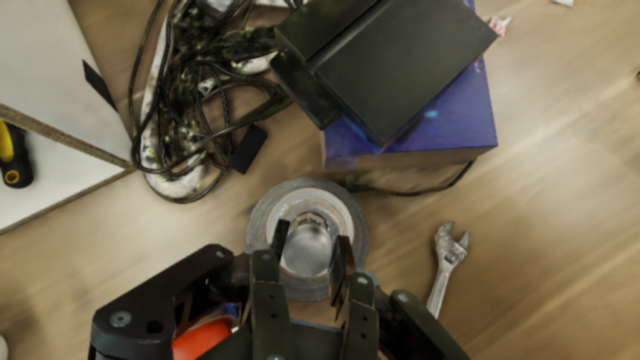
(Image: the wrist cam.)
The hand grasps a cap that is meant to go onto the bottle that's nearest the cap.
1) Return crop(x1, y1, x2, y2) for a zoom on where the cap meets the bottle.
crop(250, 180, 370, 300)
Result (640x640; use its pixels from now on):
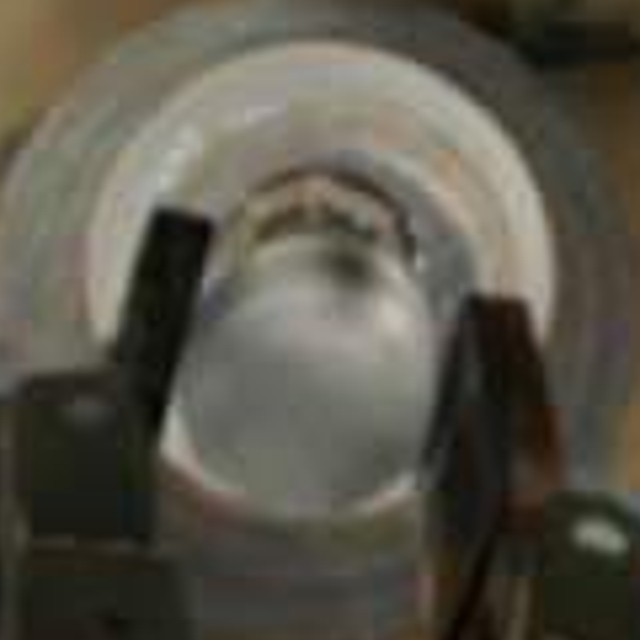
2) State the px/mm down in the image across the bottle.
8.9
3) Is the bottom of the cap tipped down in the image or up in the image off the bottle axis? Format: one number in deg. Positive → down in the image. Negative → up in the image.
-26
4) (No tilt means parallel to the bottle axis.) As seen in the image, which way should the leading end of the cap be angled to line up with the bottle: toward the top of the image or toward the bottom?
bottom
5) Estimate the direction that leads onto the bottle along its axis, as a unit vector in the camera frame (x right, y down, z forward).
[-0.02, 0.18, 0.98]
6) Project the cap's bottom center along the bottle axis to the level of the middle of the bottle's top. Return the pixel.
x=312, y=351
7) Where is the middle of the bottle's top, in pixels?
x=312, y=274
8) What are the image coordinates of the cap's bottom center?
x=311, y=351
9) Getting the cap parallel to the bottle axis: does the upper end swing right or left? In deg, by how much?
0°
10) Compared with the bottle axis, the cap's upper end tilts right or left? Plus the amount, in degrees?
0°
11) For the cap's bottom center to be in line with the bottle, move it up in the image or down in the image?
Up
